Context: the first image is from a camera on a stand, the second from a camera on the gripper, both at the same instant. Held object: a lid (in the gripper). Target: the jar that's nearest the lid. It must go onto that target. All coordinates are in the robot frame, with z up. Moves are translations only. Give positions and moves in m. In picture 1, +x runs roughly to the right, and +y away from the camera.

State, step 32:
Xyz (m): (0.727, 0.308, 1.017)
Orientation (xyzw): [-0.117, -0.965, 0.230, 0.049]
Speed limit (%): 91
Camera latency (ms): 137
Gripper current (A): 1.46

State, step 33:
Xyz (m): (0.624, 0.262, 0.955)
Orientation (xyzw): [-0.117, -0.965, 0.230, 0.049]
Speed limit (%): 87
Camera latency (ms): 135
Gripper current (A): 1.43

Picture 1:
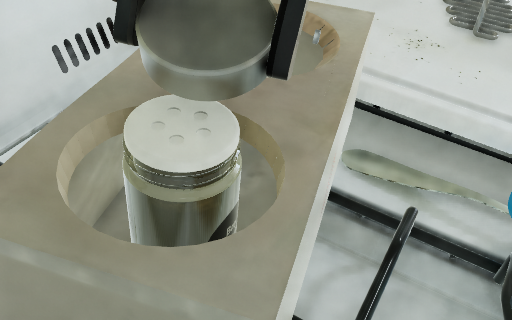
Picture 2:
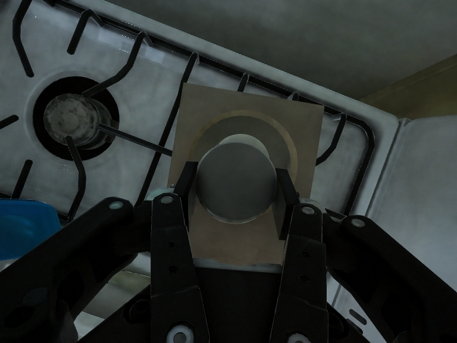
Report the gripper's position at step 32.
(0.727, 0.308, 1.017)
